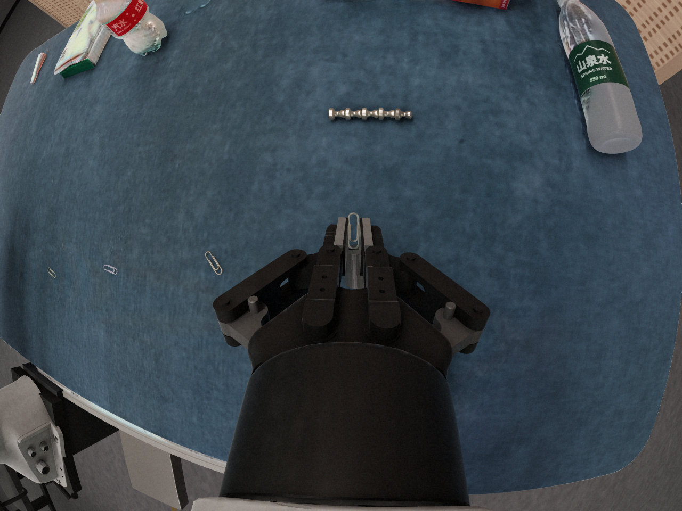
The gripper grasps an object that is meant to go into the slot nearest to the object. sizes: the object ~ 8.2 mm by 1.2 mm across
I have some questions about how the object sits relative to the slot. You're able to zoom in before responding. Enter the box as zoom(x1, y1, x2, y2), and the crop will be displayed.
zoom(290, 180, 390, 280)
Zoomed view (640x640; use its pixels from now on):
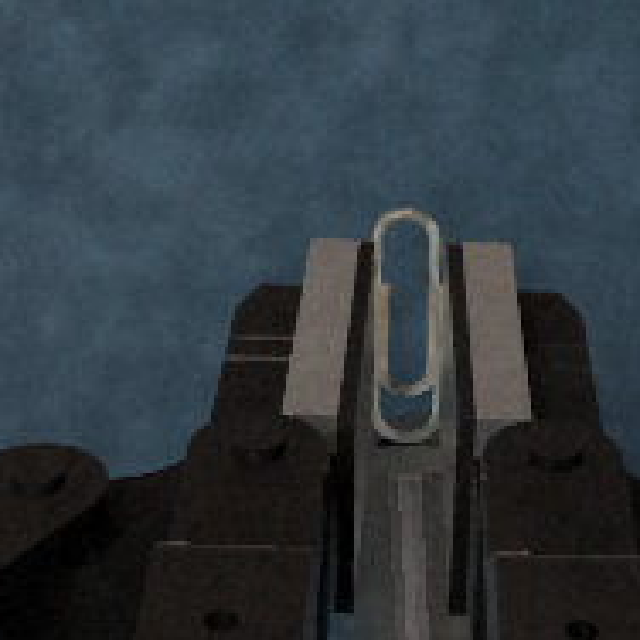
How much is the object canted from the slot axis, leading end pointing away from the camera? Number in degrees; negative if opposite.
11
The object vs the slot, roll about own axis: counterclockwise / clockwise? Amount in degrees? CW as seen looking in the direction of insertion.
2° counterclockwise
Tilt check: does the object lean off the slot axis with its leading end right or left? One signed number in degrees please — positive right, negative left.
-4
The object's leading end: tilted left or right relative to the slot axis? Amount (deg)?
4° left
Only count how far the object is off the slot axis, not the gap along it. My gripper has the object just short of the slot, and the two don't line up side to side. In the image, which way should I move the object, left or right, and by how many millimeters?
Right, 1.6 mm
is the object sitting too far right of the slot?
no
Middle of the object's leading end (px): [405, 441]
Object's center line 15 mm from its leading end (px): [408, 323]
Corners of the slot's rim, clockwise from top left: [378, 438], [463, 436], [462, 445], [376, 447]
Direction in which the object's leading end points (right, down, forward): [0.00, 0.83, 0.56]
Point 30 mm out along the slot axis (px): [406, 180]
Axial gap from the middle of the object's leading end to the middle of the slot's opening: 0.8 mm
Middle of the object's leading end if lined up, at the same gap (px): [419, 435]
